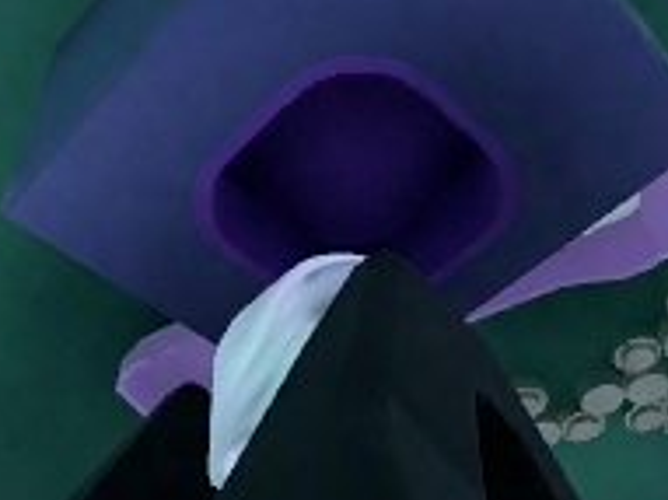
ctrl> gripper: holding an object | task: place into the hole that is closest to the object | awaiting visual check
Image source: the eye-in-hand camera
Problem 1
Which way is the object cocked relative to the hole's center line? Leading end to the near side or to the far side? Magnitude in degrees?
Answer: far side, 0.1°
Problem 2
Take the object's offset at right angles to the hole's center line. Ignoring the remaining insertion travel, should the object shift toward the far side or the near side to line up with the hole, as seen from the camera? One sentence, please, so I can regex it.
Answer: It should shift toward the near side.
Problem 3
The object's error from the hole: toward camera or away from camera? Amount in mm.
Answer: Away from camera, 10 mm.
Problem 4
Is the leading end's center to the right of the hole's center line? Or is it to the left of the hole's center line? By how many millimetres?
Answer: left, 3 mm
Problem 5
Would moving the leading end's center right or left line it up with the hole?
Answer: right
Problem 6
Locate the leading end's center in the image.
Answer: [335, 328]
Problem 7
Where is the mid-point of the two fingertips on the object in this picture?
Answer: [323, 367]
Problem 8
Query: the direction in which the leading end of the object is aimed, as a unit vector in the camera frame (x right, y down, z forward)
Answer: [0.01, -0.73, 0.68]
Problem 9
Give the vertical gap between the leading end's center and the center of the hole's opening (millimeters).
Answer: 6 mm
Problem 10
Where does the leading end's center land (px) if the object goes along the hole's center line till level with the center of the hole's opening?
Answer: [331, 287]
